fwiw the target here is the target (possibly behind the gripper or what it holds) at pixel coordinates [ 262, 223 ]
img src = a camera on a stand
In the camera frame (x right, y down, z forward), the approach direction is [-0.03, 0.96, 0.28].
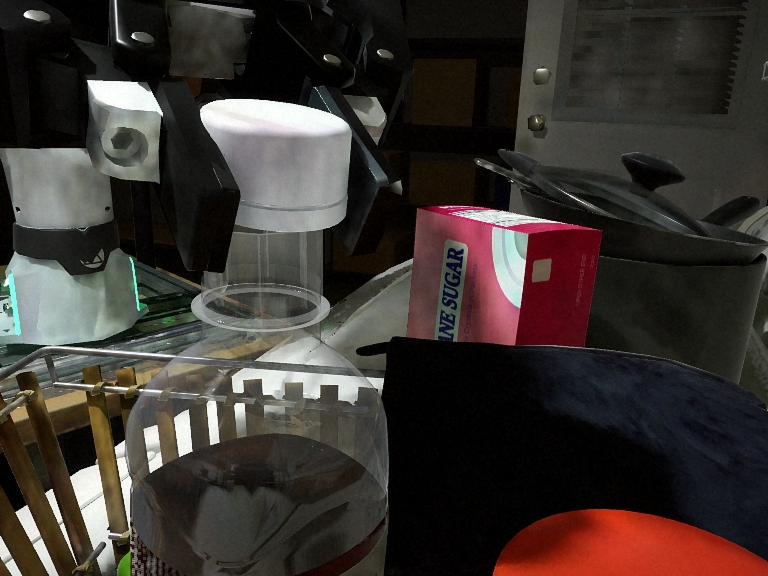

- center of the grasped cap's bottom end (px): (272, 205)
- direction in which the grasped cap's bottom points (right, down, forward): [-0.15, 0.89, 0.44]
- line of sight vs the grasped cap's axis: 70 degrees
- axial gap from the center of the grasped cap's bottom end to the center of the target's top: 4.5 mm
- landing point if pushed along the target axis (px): (273, 225)
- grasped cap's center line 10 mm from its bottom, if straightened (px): (271, 158)
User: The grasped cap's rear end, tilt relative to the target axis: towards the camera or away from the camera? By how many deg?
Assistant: 11 degrees towards
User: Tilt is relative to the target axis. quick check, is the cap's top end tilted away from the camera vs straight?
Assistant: no
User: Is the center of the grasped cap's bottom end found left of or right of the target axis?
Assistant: right
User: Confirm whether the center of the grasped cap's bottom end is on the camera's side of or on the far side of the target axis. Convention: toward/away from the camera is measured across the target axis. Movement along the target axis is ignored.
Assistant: camera's side
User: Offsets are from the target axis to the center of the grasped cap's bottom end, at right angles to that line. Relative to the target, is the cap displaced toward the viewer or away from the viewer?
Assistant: Toward the viewer
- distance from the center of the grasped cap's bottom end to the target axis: 3.6 mm
